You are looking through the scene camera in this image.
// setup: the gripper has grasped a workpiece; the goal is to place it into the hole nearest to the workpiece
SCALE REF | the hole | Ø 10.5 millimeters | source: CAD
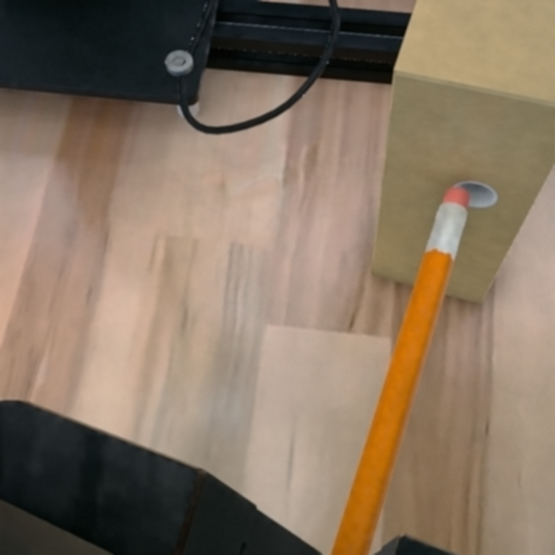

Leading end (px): (458, 192)
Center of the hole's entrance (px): (473, 194)
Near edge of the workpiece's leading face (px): (460, 185)
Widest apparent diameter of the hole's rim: 42 px
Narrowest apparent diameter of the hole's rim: 22 px
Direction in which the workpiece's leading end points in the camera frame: [0.35, -0.85, 0.39]
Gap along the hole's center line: 3.5 mm
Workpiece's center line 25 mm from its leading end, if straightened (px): (435, 280)
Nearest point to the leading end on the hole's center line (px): (471, 206)
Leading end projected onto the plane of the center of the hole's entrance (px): (461, 181)

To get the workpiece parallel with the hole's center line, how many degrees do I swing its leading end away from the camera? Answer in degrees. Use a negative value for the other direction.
-2

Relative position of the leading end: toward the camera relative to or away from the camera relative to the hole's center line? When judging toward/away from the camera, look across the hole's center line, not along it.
Toward

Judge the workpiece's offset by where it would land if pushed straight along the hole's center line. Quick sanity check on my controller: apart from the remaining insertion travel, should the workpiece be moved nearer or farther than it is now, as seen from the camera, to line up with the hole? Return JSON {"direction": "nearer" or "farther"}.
{"direction": "farther"}

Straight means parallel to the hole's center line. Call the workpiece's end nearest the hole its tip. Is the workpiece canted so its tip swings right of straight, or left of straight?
Right

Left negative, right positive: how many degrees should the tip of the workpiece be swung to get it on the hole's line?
-2°

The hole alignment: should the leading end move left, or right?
Right
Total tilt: 3°
